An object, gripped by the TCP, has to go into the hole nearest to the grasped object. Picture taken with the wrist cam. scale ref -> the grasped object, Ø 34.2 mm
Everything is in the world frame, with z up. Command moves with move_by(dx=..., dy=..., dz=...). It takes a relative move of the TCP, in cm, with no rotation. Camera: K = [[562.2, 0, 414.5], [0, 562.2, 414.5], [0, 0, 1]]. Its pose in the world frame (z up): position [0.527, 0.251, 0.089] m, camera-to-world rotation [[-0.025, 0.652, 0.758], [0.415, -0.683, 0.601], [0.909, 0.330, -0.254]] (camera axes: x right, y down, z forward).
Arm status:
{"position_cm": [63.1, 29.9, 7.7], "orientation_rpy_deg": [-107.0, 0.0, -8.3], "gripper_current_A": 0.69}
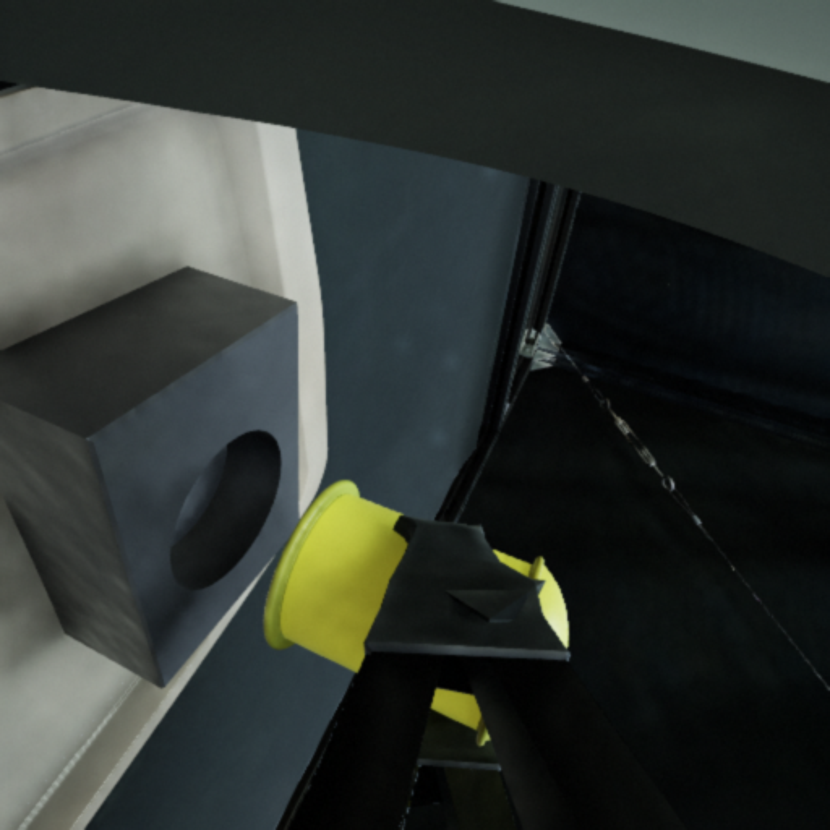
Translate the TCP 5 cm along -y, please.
move_by(dx=0.0, dy=-5.0, dz=0.0)
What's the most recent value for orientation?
[-107.0, 0.0, -8.3]
